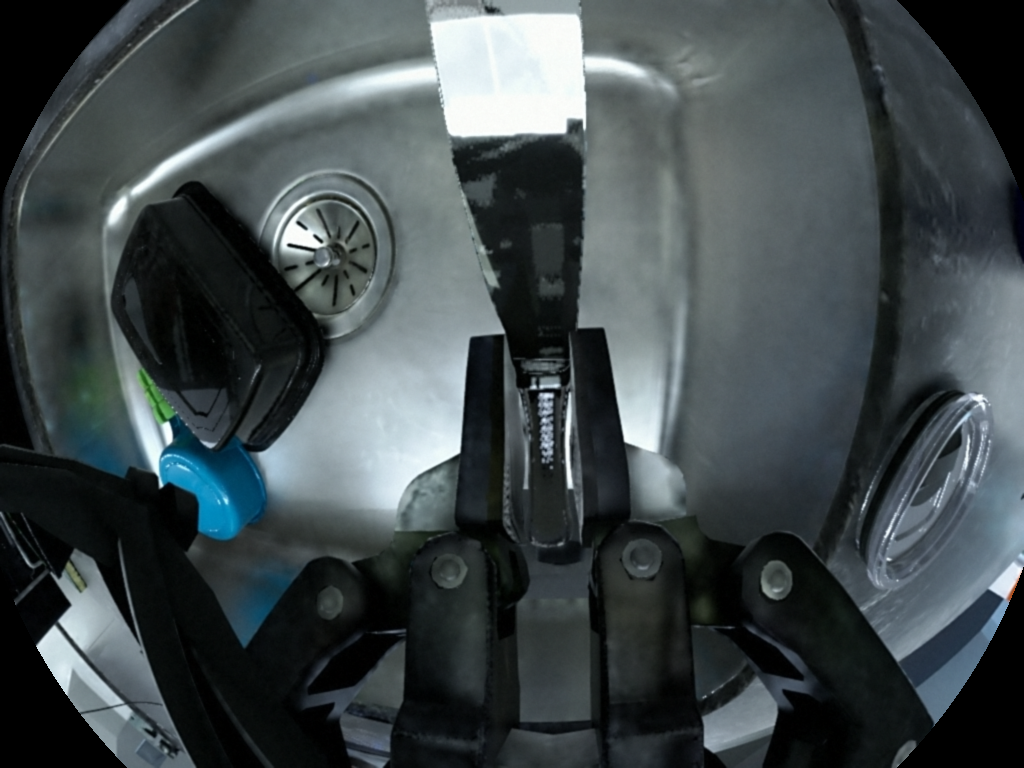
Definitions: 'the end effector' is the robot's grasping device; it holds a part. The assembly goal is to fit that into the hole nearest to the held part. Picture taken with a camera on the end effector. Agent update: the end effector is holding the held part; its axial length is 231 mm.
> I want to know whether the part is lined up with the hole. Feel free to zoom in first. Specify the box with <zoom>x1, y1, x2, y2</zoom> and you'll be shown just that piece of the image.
<zoom>470, 440, 620, 590</zoom>
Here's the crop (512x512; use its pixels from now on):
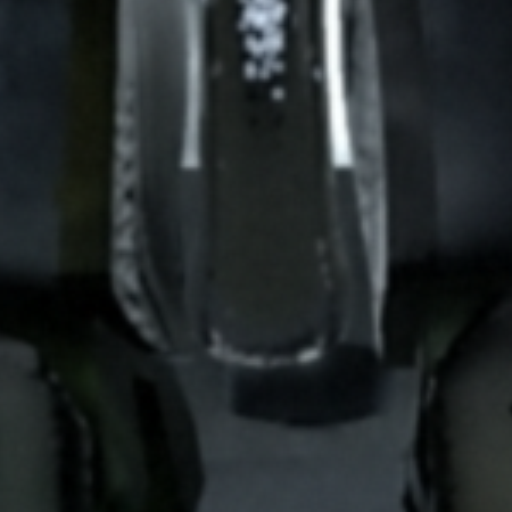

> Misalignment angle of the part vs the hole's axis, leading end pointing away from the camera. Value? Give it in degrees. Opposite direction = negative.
2.4

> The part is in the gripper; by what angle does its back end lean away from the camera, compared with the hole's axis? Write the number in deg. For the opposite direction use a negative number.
-2.4

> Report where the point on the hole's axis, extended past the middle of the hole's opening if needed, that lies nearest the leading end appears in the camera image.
(314, 366)

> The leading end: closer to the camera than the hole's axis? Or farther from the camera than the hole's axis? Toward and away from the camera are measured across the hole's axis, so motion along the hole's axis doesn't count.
Farther

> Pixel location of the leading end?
(270, 341)

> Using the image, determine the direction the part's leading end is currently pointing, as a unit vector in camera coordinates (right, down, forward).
[0.09, 0.67, 0.74]

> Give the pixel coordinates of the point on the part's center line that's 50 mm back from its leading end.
(267, 188)

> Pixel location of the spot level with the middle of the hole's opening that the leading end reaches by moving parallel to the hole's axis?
(269, 358)

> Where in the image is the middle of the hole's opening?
(311, 383)
